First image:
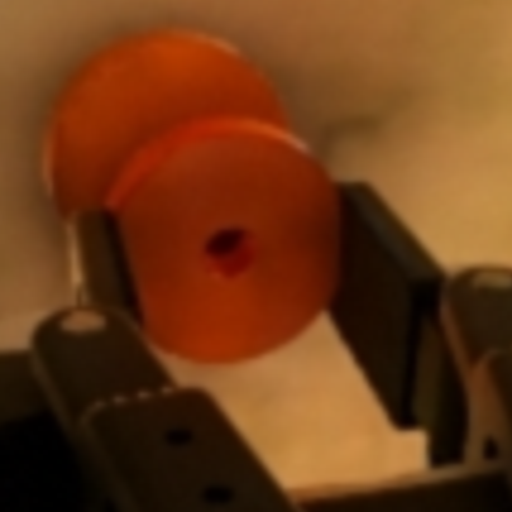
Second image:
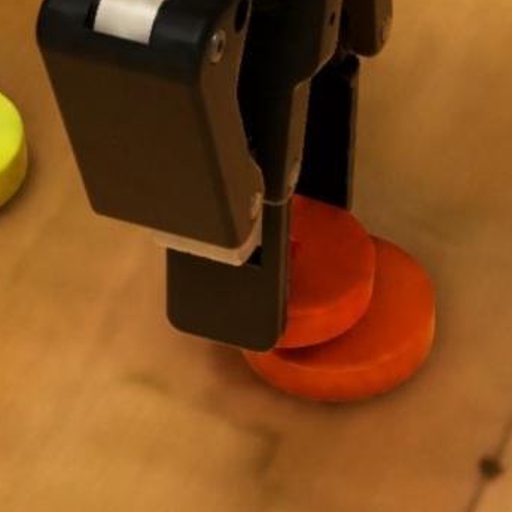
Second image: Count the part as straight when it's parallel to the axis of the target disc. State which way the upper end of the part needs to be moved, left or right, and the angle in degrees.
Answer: Left, 6.0 degrees

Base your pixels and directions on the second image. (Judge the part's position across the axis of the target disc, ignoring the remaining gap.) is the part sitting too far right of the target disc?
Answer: no

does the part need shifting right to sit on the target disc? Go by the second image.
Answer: yes

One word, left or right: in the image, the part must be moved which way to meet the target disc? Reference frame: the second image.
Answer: right

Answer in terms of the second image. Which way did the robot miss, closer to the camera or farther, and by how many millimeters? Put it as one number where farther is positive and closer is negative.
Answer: -1 mm

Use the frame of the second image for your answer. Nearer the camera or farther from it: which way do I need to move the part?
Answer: Farther from it.

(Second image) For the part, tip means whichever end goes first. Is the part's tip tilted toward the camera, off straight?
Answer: Yes.
